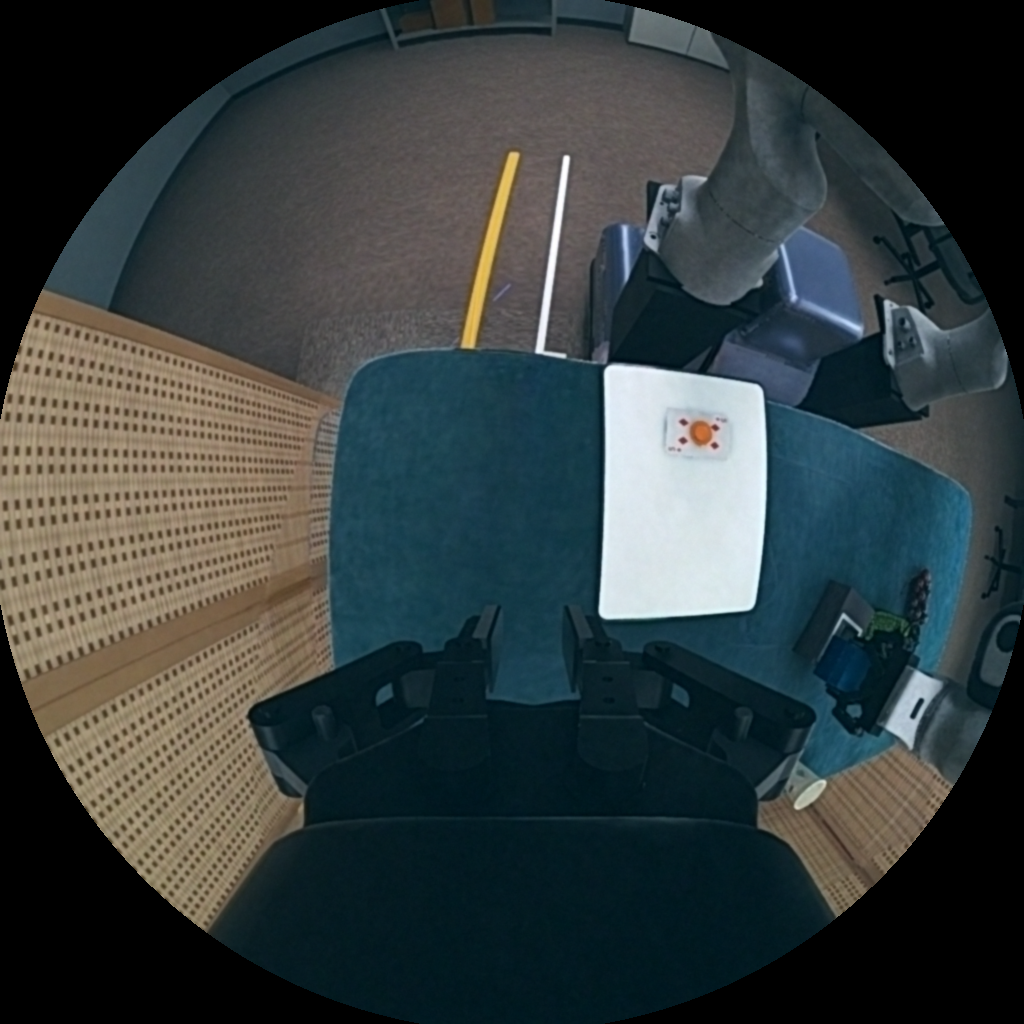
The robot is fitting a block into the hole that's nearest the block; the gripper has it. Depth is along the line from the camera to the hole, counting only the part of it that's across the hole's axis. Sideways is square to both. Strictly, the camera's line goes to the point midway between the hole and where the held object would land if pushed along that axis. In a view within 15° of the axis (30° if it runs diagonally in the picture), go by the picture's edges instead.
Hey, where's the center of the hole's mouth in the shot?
(841, 645)

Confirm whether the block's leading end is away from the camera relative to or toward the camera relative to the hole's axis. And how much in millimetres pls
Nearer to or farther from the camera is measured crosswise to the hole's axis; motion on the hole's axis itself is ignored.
Hard to tell from this view: somewhere between 13.0 mm toward and 0.0 mm. I'd look again from closer, or from another side.

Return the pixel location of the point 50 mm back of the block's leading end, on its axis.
(853, 670)

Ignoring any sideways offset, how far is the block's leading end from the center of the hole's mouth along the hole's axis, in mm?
7.8 mm

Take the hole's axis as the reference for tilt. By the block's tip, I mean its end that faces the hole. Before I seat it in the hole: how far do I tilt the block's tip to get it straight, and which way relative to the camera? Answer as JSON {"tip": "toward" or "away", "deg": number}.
{"tip": "toward", "deg": 8}

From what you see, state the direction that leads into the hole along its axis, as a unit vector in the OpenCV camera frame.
[0.05, -0.08, 1.00]

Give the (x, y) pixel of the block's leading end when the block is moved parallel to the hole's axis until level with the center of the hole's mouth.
(830, 657)

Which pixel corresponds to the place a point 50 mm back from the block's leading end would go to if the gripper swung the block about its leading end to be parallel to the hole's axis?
(855, 673)

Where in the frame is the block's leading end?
(833, 659)
